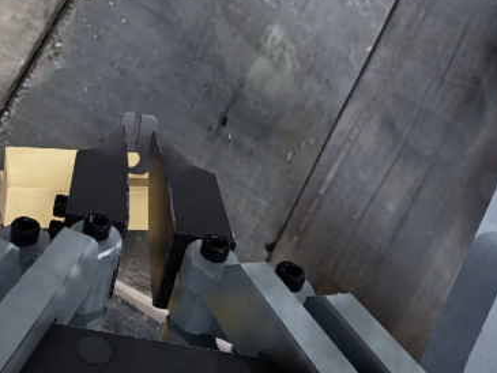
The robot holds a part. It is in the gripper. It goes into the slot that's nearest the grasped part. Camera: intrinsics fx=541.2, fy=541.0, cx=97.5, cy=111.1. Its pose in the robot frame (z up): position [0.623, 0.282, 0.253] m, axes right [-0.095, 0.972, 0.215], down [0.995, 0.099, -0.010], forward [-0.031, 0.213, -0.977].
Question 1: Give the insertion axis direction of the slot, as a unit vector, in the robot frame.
[0.92, 0.03, -0.39]

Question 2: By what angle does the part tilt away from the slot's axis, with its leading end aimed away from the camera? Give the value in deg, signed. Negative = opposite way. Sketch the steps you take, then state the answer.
Leading end at (129, 172)
10 mm back along its center line: (135, 142)
If it were straight, that would be at (134, 143)
The difference has a component of 1.3 px further from the camera
At about 1.32 px/mm, that's 1.3 / 1.32 = 1.0 mm
Its tail end leans asin(1.0 / 10) = 6° that way, so its leading end points nearer to the camera
Answer: -6

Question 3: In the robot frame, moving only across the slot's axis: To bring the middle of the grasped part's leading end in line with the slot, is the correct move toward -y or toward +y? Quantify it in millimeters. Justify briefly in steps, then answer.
Move to the right ≈ 1.0 mm, along [0.09, 0.95, 0.29]
Move further from the camera ≈ 0.2 mm, along [-0.38, 0.30, -0.88]
y: 1.0 × 0.95 + 0.2 × 0.3 = 1.0 mm
Answer: 1.0 mm +y

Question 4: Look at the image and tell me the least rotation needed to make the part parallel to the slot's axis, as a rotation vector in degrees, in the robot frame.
[1, 5, 2]

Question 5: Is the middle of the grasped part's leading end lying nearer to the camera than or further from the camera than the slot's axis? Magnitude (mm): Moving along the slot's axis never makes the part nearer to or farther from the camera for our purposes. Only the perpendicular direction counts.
0.2 mm nearer

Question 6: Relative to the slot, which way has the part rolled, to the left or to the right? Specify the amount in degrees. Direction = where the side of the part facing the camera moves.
12° left

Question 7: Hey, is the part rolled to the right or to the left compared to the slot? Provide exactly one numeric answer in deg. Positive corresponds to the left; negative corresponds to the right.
+12
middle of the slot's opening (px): (131, 181)
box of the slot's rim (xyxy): [106, 176, 156, 186]
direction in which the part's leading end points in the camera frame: [-0.16, 0.95, 0.26]
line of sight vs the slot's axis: 62°
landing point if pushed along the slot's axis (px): (127, 181)
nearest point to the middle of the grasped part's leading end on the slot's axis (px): (132, 173)
